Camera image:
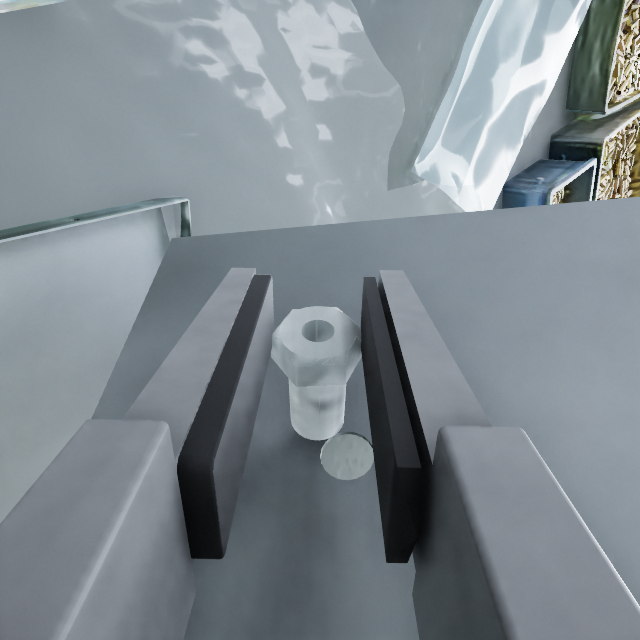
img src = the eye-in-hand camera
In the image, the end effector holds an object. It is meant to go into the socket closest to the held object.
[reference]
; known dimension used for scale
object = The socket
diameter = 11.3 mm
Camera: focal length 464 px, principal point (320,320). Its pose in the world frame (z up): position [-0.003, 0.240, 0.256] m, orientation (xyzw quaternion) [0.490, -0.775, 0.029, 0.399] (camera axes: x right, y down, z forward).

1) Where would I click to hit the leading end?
(317,419)

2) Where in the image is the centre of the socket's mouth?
(347,455)

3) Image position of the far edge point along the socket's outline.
(342,432)

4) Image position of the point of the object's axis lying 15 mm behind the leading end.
(317,370)

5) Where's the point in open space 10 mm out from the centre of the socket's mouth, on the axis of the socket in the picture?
(343,428)

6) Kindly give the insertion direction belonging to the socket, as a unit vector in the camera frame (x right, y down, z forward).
[0.11, 0.73, 0.68]

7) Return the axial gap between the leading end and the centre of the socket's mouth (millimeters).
7 mm

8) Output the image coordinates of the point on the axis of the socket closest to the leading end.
(344,436)

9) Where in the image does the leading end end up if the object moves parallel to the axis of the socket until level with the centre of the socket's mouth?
(321,438)

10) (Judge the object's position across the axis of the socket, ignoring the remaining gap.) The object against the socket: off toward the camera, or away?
away

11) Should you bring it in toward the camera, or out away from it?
In toward the camera

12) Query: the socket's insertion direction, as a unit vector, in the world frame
[-0.99, 0.00, -0.14]

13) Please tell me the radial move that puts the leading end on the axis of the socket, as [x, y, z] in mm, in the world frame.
[-1.0, -1.1, 6.9]

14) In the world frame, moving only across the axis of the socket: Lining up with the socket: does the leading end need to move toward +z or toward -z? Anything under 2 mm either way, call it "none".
+z

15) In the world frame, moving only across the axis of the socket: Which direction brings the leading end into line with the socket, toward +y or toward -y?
-y

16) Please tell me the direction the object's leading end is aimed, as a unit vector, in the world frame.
[-0.98, 0.11, -0.19]

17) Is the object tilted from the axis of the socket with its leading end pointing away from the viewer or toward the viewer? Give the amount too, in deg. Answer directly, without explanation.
toward, 1.3°

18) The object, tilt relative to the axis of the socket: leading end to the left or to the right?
left
